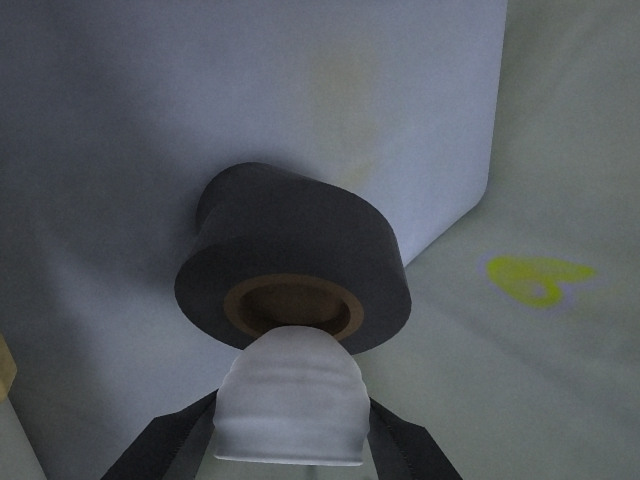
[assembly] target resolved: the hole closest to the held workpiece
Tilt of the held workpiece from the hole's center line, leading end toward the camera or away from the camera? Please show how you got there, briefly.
If it were straight, the held workpiece would be seen about 65° from end-on
It's seen about 71° from end-on
Its back end leans 71 - 65 = 6° away from the camera, so its leading end points toward the camera
Answer: Toward
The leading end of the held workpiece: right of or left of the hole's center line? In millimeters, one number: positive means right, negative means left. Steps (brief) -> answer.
Leading end at (299, 337), hole at (294, 316)
Gap along the axis ≈ 10.0 mm
Pushed straight in, it lands at (301, 317)
Its miss has a component of 7.6 px right
Scale that way ≈ 2.01 px/mm
Offset = 7.6 / 2.01 = 3.8 mm
Answer: +3.8
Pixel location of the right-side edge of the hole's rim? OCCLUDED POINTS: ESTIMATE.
(349, 321)
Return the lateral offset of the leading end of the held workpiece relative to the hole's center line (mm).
3.9
